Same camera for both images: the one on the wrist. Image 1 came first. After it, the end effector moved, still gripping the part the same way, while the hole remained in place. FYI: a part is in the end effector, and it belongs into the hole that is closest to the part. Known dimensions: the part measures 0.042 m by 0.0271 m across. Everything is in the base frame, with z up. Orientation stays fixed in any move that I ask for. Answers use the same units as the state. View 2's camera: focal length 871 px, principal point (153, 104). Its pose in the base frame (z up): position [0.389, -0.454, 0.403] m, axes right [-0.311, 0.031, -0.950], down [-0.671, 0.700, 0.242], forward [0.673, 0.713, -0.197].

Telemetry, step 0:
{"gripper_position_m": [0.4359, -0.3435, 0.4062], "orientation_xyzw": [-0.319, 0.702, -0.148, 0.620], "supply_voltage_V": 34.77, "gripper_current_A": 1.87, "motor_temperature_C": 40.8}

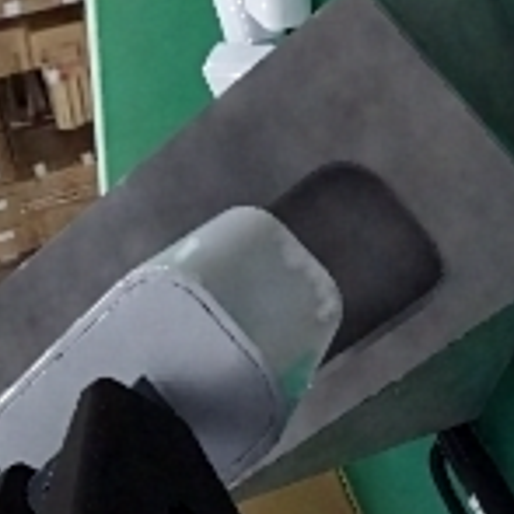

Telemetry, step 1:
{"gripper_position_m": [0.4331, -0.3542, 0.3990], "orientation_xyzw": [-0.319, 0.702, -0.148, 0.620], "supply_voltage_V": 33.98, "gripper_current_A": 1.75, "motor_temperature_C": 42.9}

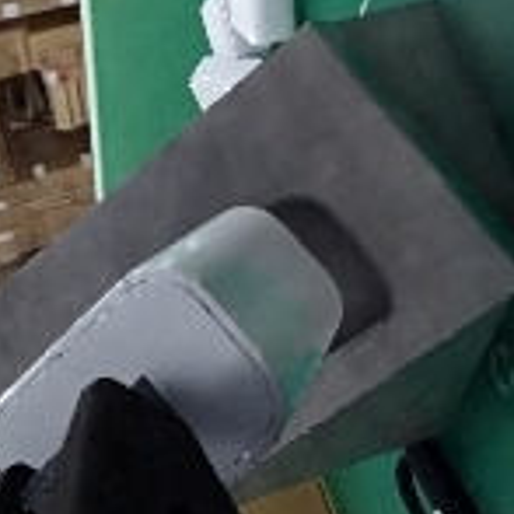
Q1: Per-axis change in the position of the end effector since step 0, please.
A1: [-0.0028, -0.0107, -0.0072]

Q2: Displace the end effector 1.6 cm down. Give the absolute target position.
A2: [0.4331, -0.3542, 0.3830]

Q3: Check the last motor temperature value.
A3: 42.9 C
